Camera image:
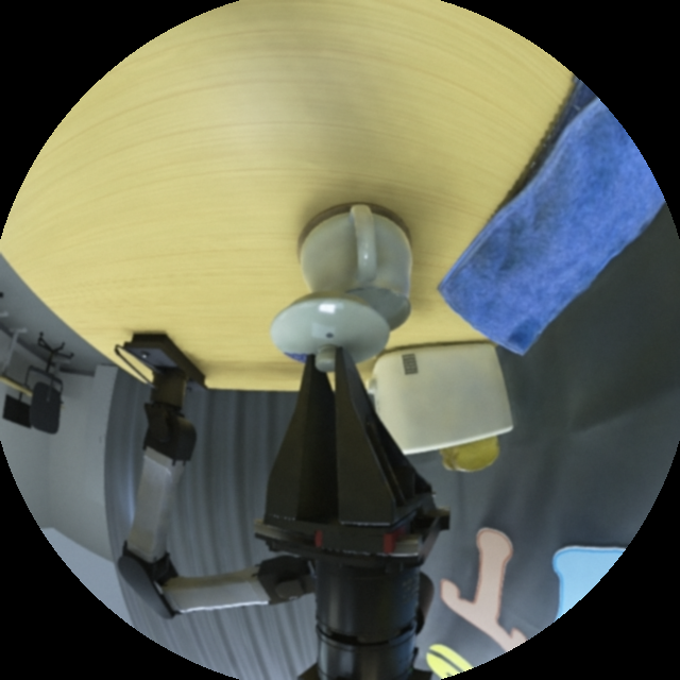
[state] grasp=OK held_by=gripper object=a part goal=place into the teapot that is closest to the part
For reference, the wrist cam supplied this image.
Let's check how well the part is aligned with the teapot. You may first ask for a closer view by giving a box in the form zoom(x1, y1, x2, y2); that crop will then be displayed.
zoom(180, 140, 520, 480)
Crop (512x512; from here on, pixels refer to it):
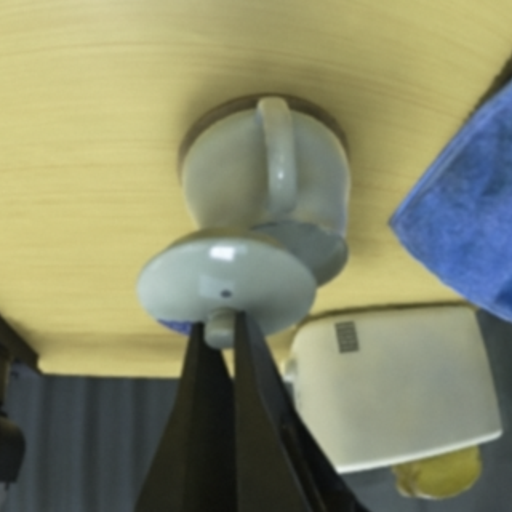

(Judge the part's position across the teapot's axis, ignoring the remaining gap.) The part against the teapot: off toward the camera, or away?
toward the camera

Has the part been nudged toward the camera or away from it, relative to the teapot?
Toward it

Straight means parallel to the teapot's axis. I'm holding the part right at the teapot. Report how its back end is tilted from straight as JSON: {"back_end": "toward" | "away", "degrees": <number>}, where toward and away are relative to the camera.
{"back_end": "toward", "degrees": 6}

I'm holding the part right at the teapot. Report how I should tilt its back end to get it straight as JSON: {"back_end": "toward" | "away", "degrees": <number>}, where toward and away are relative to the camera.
{"back_end": "away", "degrees": 6}

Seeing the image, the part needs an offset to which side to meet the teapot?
The right
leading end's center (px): (227,273)
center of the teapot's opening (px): (278,267)
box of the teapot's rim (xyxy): [211, 225, 344, 297]
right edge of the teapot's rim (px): (344,261)
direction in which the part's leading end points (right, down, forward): [0.00, -0.84, 0.54]
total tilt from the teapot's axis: 7 degrees
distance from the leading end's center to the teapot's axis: 29 mm
